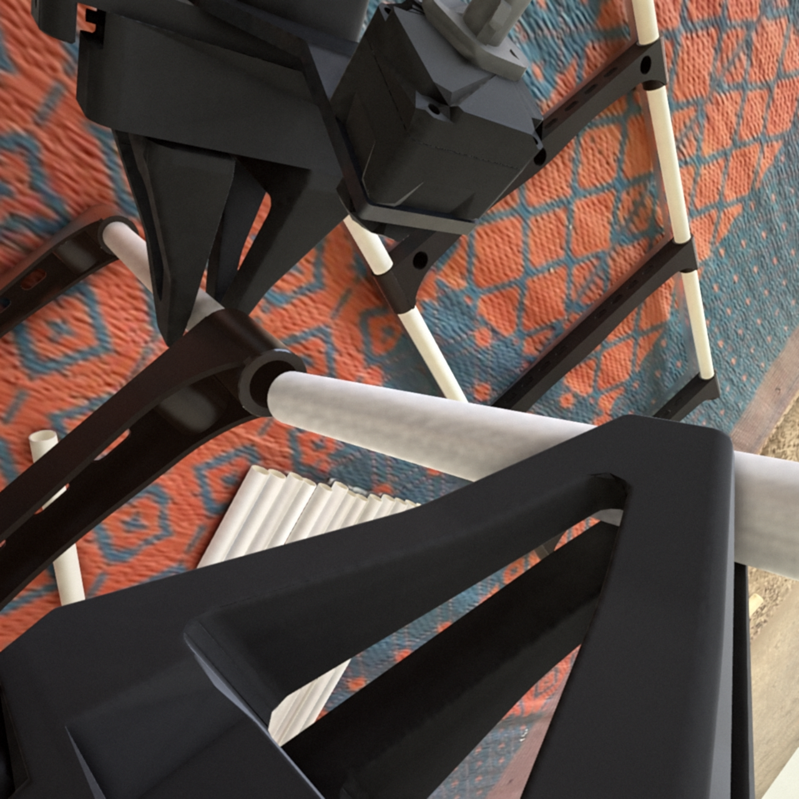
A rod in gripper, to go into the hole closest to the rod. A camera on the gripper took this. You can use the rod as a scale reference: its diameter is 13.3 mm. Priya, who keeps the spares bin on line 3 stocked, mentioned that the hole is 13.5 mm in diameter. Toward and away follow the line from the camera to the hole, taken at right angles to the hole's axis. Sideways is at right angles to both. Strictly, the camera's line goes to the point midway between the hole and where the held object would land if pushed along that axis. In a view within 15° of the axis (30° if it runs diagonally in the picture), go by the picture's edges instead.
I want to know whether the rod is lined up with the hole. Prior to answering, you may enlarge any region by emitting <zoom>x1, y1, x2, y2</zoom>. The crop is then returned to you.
<zoom>230, 320, 490, 580</zoom>
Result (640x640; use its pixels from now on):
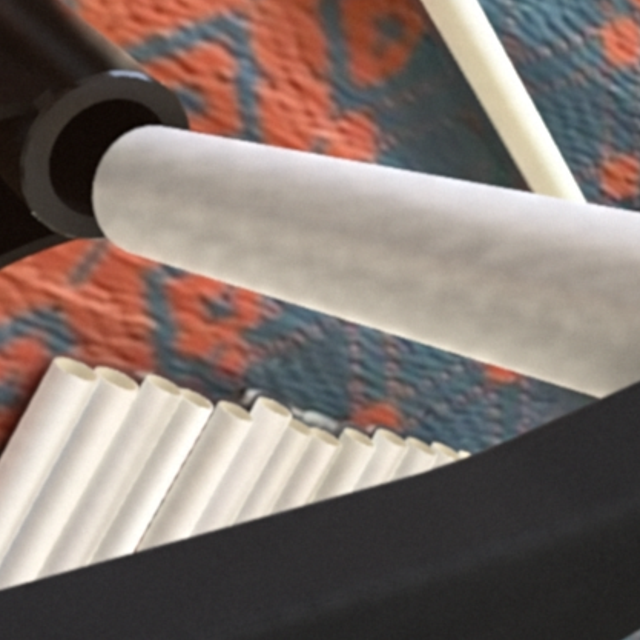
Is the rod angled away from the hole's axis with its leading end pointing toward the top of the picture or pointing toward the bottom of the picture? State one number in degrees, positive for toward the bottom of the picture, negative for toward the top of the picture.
15
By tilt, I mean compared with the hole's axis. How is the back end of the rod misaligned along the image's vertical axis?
Tilted up
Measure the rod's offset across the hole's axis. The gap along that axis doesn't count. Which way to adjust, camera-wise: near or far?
Near.
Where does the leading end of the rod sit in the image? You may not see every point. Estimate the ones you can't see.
(150, 191)
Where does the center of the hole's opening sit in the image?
(109, 158)
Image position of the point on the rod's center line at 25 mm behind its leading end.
(295, 226)
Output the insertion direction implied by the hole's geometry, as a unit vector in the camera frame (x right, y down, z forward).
[-0.56, -0.40, 0.73]
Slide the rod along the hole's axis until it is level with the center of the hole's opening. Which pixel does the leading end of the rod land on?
(121, 163)
